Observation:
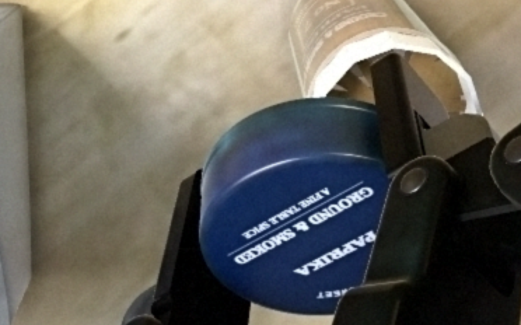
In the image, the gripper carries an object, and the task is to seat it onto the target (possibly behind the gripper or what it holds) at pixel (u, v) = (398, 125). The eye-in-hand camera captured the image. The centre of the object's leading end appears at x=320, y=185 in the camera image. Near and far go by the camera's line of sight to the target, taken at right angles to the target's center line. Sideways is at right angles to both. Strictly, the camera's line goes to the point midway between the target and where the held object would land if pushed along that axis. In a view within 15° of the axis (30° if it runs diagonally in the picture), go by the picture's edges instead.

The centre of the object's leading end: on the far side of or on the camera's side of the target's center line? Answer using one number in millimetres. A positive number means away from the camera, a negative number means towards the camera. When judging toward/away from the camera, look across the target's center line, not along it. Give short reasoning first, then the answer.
Leading end at x=320, y=185, target at x=398, y=125
Gap along the axis ≈ 38.7 mm
Pushed straight on, it lands at x=305, y=123
Its miss has a component of 36.1 px towards the camera
Scale that way ≈ 3.54 px/mm
Offset = 36.1 / 3.54 = 10.2 mm
Answer: -10.2

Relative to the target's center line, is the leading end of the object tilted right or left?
right

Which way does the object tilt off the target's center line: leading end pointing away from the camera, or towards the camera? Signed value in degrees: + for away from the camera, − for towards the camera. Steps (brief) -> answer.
Leading end at x=320, y=185
10 mm back along its center line: x=322, y=221
If it were straight, that would be at x=325, y=205
The difference has a component of 15.4 px away from the camera
At about 4.4 px/mm, that's 15.4 / 4.4 = 3.5 mm
Its back end leans asin(3.5 / 10) = 20° that way, so its leading end points towards the camera
Answer: -20

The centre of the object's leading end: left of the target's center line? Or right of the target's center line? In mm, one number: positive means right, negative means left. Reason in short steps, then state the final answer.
Leading end at x=320, y=185, target at x=398, y=125
Gap along the axis ≈ 38.7 mm
Pushed straight on, it lands at x=305, y=123
Its miss has a component of 85.7 px left
Scale that way ≈ 3.79 px/mm
Offset = 85.7 / 3.79 = 22.6 mm
Answer: -22.6
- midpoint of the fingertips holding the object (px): x=310, y=133
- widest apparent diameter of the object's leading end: 237 px
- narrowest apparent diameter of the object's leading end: 163 px
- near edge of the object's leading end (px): x=274, y=104
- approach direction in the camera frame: [-0.08, -0.24, 0.97]
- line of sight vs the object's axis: 48 degrees
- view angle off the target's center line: 23 degrees
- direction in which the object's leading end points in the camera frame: [-0.03, -0.60, 0.80]
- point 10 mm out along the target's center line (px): x=406, y=139
